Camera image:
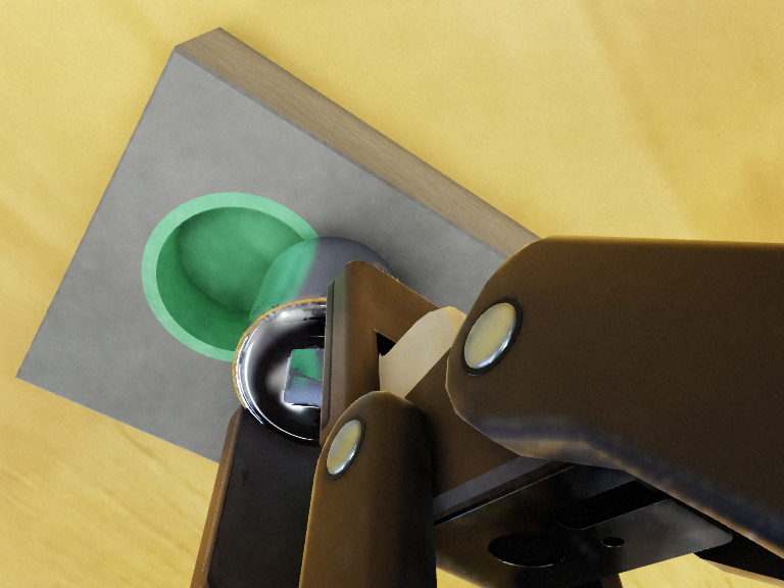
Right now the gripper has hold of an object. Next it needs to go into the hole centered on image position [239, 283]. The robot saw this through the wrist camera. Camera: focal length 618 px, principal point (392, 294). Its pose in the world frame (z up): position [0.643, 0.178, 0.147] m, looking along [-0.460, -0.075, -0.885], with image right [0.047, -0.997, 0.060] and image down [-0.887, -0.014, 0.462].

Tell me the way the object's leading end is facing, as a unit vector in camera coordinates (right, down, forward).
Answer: [-0.02, -0.44, 0.90]
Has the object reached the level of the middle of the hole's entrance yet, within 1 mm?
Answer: yes
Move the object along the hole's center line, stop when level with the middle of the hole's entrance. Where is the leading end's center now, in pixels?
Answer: (332, 298)
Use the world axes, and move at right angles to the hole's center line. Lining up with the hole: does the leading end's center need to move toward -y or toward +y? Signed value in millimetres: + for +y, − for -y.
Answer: 17.6
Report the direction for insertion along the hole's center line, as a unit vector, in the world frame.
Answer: [0.00, 0.00, -1.00]
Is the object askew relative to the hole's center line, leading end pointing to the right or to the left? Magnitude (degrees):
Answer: right, 3°
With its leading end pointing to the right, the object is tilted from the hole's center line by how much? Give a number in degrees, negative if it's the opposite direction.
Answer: 3
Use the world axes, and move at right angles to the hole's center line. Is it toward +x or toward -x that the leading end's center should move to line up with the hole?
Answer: +x
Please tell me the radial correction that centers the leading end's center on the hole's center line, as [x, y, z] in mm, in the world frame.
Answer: [2.9, 17.6, 0.0]
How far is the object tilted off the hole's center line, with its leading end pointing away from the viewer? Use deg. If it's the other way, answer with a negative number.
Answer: 1
